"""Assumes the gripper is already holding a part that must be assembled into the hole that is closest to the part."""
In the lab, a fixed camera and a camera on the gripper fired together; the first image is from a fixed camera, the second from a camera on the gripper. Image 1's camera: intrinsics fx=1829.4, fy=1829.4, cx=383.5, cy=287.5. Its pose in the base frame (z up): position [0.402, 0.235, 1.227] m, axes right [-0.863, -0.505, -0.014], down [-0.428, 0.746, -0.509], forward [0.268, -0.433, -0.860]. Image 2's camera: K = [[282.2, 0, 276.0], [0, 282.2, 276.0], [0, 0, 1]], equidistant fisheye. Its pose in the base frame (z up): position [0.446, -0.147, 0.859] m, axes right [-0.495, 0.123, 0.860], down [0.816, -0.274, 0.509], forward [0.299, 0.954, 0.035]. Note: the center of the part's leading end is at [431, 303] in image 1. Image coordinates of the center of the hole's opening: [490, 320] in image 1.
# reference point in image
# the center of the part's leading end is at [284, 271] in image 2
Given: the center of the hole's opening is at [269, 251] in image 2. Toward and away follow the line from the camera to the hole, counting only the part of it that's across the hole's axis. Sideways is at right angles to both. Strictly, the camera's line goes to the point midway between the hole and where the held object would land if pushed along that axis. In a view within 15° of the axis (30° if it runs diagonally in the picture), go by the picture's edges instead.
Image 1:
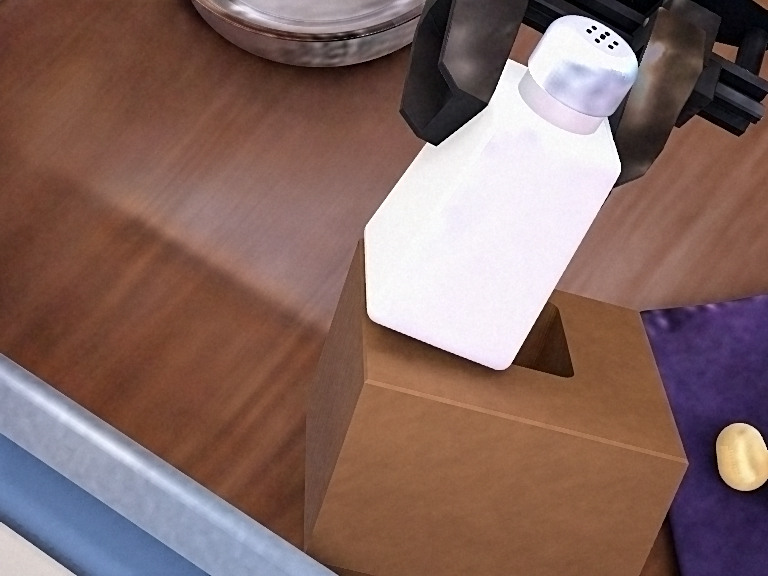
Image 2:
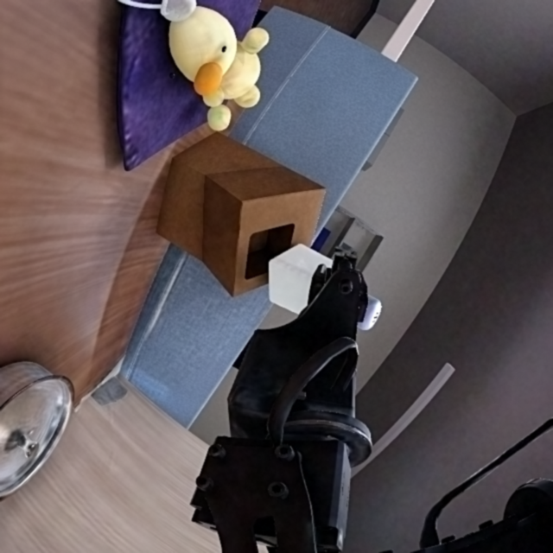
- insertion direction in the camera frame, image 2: [-0.61, -0.57, 0.54]
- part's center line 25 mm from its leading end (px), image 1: [484, 220]
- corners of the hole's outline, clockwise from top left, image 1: [410, 264], [557, 303], [576, 380], [417, 339]
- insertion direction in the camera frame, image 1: [-0.29, 0.86, 0.43]
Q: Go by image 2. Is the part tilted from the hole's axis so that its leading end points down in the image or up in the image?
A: down
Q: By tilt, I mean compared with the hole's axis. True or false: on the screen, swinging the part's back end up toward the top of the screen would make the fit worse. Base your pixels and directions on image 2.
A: True
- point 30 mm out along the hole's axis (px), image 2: [298, 276]
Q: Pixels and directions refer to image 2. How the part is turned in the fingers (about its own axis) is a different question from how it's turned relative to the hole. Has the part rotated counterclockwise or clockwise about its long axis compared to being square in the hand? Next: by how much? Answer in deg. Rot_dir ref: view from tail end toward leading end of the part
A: 7° counterclockwise
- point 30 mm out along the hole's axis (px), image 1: [532, 209]
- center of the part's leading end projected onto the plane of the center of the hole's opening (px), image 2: [278, 266]
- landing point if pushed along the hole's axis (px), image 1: [423, 326]
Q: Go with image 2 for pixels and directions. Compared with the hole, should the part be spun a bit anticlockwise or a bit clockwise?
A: clockwise
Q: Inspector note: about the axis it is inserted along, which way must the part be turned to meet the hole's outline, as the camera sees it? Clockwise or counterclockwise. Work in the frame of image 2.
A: clockwise
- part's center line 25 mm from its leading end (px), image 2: [311, 284]
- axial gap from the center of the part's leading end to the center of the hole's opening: 6 mm
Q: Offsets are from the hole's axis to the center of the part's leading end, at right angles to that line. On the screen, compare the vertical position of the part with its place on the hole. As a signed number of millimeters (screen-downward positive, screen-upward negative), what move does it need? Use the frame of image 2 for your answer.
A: -4 mm
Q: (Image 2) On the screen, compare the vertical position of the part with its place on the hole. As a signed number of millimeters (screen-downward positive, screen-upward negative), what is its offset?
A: +4 mm
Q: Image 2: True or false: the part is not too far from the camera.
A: False
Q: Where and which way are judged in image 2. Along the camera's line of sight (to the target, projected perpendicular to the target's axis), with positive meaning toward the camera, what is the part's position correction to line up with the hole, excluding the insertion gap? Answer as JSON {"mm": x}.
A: {"mm": 20}
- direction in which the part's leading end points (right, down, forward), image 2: [-0.74, -0.38, 0.56]
